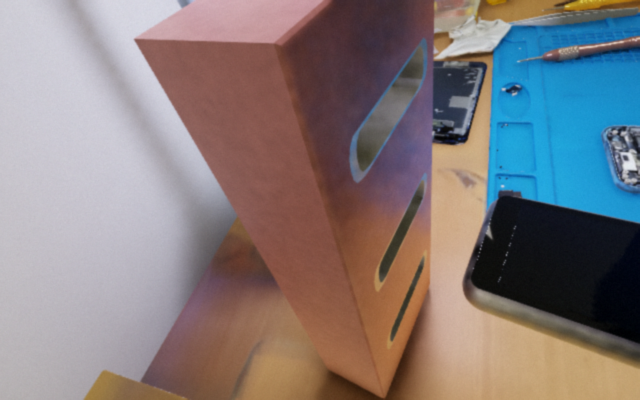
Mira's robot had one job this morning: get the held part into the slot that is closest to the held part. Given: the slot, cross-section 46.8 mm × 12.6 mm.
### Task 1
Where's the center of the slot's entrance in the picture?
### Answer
[403, 228]
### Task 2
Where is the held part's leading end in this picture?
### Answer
[475, 242]
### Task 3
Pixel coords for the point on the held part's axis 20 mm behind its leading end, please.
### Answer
[542, 261]
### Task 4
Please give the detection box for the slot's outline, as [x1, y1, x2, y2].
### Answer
[379, 180, 424, 282]
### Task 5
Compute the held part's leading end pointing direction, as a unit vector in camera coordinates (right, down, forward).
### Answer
[-0.84, -0.24, 0.49]
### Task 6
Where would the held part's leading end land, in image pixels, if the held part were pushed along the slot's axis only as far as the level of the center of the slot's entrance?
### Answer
[404, 223]
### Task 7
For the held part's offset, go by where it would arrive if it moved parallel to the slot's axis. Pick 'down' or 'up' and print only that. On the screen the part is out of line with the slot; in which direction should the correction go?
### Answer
down
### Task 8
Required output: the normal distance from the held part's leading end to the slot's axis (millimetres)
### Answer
1.9
